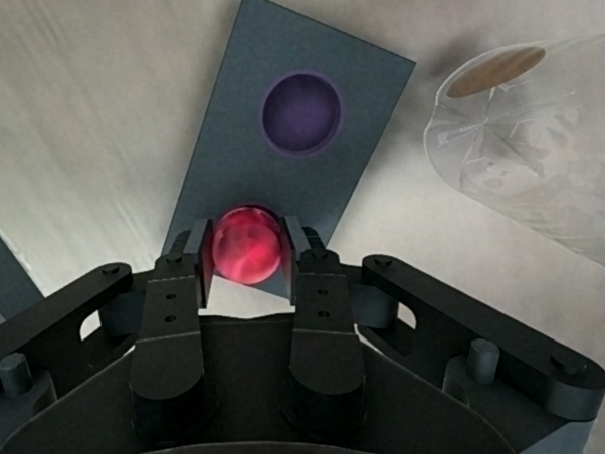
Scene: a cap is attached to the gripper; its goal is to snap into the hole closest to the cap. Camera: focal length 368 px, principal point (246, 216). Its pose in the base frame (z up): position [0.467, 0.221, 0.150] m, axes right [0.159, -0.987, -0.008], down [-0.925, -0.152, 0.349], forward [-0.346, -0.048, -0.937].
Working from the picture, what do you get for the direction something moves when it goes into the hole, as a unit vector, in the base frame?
[0.00, 0.00, -1.00]
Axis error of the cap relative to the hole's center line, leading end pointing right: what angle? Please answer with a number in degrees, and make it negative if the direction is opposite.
0
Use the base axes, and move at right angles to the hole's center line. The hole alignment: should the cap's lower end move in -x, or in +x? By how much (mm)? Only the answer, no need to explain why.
-x, 3 mm
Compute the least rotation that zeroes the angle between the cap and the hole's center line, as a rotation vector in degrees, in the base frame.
[0, 0, 0]
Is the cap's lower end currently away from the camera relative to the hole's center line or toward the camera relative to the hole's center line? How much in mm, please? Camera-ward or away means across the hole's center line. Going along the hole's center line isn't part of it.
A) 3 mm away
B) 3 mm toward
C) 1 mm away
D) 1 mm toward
B
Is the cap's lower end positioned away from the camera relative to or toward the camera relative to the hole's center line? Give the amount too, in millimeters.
Toward, 3 mm
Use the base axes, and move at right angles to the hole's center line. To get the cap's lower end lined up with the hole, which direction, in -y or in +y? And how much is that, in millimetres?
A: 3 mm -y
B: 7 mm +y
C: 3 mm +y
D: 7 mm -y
A
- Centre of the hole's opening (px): (251, 237)
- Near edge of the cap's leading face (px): (247, 207)
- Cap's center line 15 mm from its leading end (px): (247, 253)
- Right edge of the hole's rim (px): (286, 237)
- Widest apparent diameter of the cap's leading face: 66 px
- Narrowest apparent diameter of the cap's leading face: 61 px
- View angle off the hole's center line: 24°
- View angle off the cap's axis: 24°
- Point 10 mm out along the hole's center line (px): (251, 246)
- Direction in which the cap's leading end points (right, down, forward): [0.01, -0.35, 0.94]
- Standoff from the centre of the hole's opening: 8 mm
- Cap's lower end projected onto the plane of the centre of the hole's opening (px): (247, 231)
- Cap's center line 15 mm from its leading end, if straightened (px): (247, 253)
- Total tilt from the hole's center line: 0°
